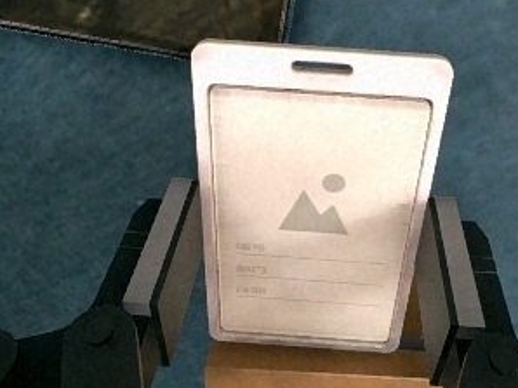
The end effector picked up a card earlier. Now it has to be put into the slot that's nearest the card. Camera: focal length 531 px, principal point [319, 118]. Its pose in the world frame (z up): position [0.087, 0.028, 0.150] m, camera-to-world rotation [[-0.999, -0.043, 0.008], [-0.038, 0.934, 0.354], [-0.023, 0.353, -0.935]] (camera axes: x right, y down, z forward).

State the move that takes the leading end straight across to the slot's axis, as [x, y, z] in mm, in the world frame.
[-11.6, 0.0, -3.1]

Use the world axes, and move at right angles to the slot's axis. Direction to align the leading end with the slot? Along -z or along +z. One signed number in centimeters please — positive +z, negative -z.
-0.3

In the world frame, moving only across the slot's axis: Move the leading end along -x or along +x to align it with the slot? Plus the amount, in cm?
-x, 1.2 cm

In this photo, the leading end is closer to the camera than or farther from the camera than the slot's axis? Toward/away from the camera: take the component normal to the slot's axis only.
closer

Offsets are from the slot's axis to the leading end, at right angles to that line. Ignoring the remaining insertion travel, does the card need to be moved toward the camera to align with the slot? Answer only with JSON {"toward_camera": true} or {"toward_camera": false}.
{"toward_camera": false}

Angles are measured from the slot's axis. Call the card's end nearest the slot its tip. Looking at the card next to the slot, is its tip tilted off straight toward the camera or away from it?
Its tip is tilted off away from the camera.

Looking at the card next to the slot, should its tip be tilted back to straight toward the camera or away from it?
Its tip should be tilted back toward the camera.

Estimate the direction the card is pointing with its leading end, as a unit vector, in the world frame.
[0.02, 0.99, -0.16]

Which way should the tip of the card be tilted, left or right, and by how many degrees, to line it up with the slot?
Right, 2 degrees

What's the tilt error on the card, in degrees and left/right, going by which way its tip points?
2° left
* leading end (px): [303, 341]
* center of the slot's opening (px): [342, 340]
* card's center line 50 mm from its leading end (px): [312, 210]
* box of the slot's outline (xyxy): [248, 329, 436, 351]
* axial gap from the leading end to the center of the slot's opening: 0.2 cm
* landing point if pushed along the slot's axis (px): [303, 346]
